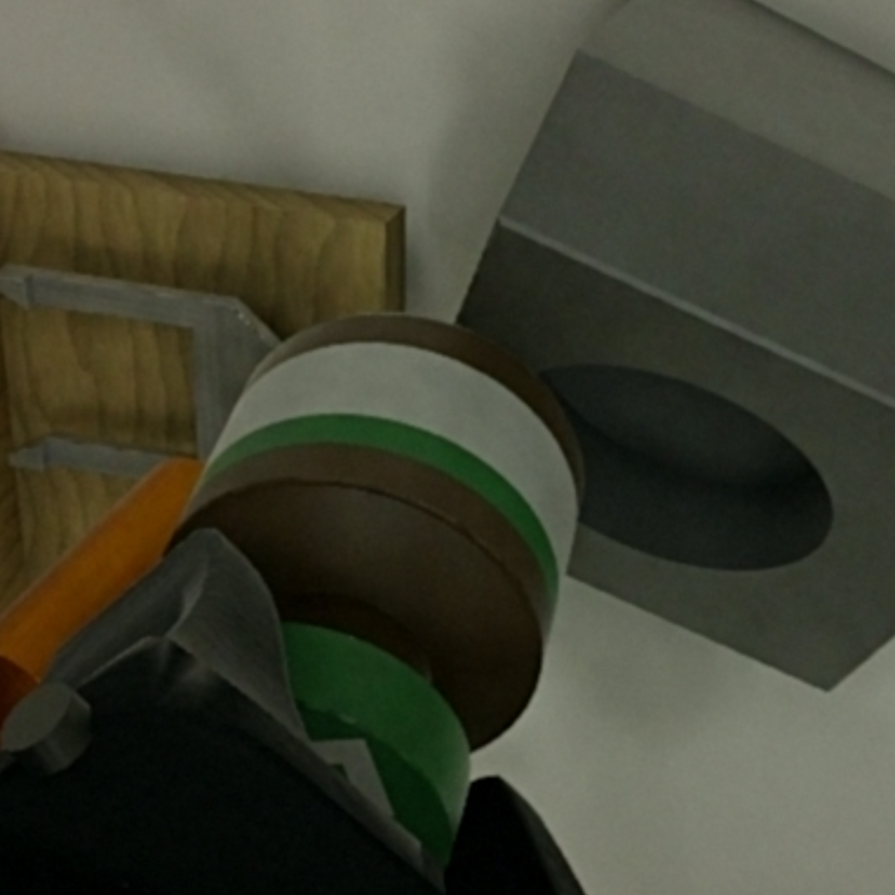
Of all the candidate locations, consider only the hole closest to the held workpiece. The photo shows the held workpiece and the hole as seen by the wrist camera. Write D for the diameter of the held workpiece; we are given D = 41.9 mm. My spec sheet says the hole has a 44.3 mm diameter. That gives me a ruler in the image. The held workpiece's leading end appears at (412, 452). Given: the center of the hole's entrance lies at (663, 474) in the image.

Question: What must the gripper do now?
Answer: Swing the held workpiece's tail end 5° left and 23° away from the camera, pivoting on its leading end. Move the held workpiece 0.029 m right and 0.006 m away from the camera. Then guide it straight in.
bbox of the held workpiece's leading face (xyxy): [244, 306, 583, 583]
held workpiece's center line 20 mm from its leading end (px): (373, 561)
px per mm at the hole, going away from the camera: 4.0
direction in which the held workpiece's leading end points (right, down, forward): [0.13, -0.61, 0.78]
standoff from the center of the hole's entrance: 0.014 m
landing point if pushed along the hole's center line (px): (456, 360)
